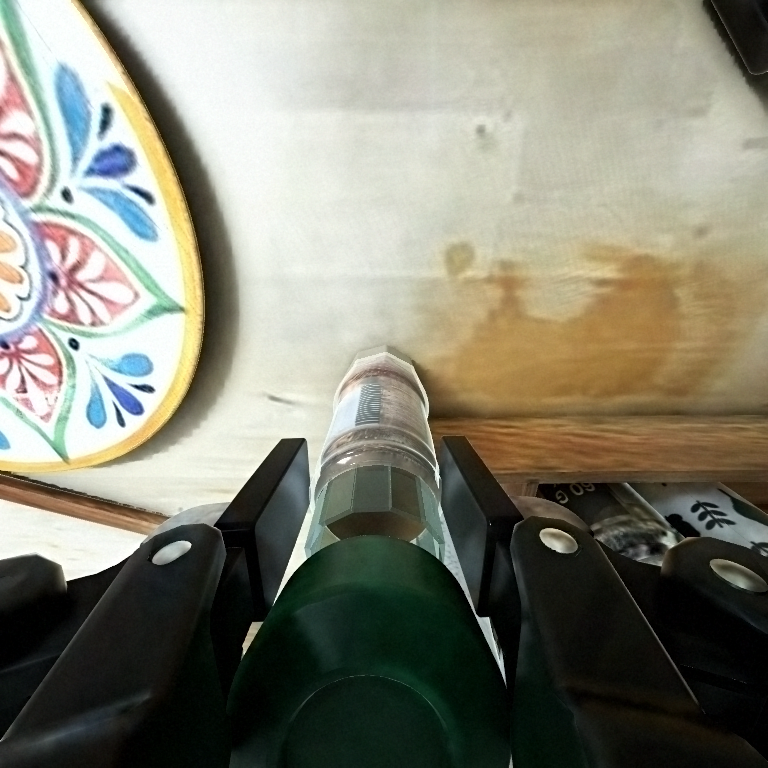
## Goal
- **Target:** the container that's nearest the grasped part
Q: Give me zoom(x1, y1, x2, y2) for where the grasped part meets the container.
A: zoom(150, 338, 580, 768)
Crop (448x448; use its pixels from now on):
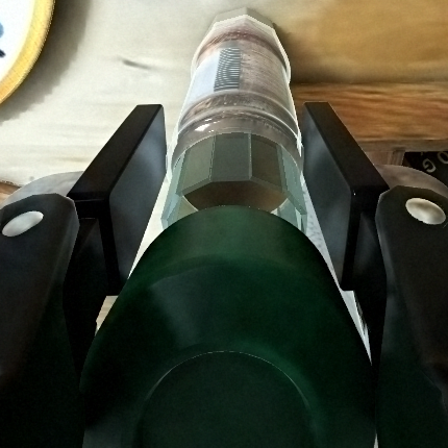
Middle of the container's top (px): (235, 229)
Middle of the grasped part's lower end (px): (232, 312)
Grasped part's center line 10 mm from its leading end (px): (229, 367)
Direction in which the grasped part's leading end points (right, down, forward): [0.00, 0.02, 1.00]
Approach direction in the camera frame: [0.00, -0.41, 0.91]
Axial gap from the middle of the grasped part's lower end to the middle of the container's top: 16 mm
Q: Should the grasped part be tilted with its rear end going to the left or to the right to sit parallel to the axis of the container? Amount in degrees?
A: 1° right
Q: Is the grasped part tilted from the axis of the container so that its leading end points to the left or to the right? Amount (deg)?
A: 1° right
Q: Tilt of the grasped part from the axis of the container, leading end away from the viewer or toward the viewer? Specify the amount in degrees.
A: 26° away
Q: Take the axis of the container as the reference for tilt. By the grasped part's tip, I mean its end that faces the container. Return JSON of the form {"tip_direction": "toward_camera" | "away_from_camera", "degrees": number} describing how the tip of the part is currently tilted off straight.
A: {"tip_direction": "away_from_camera", "degrees": 26}
